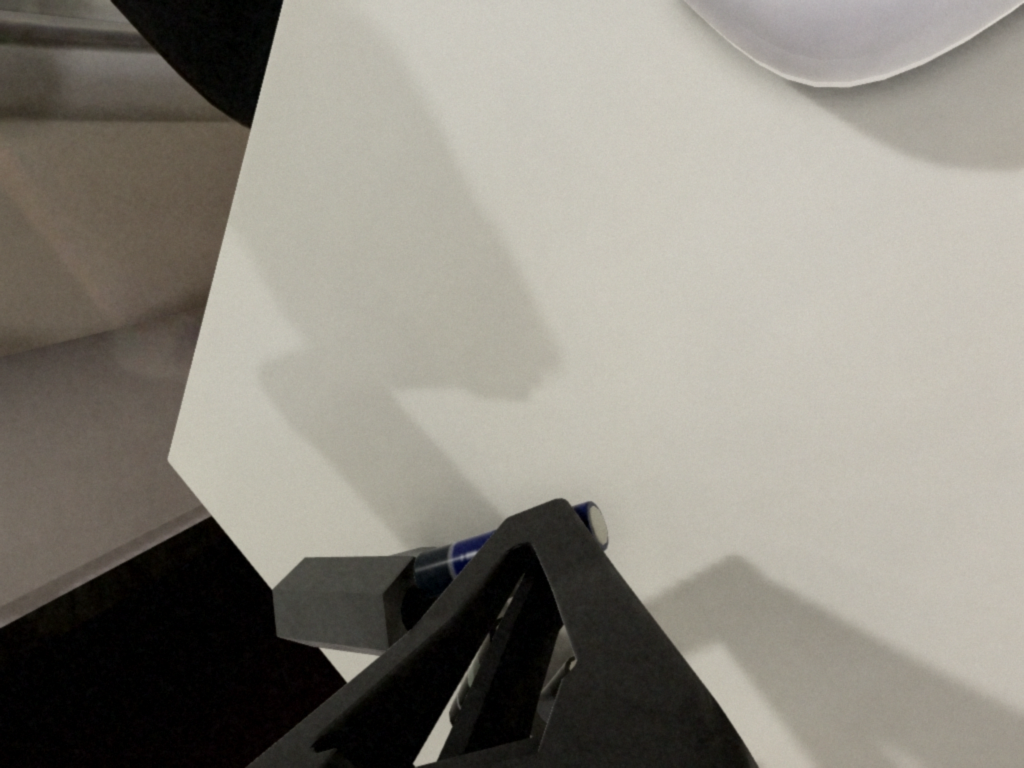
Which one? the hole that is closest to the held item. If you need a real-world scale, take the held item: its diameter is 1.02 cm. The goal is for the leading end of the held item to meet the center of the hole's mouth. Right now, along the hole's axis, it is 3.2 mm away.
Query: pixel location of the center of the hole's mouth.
[420, 608]
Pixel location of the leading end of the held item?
[423, 575]
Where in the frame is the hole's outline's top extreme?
[422, 582]
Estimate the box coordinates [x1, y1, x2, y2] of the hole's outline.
[400, 582, 439, 635]
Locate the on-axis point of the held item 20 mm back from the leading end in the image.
[497, 554]
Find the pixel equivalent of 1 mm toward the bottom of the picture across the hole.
4.6
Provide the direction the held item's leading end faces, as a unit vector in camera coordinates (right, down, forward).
[-0.85, 0.35, 0.39]
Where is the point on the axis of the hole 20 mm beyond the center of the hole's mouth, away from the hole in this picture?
[484, 612]
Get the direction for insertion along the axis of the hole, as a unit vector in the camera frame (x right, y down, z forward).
[-0.77, 0.18, 0.62]
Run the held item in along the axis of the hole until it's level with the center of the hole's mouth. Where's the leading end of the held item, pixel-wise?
[414, 575]
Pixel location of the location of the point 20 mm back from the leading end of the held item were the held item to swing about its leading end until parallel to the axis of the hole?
[488, 576]
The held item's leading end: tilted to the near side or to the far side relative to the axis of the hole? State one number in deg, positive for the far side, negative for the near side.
-9.8
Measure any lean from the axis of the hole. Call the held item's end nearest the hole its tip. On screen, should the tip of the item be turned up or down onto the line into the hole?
up
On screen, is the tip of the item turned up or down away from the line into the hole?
down
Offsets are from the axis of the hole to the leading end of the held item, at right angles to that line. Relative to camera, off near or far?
Near
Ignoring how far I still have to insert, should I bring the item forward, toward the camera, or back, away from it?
I should bring it back.
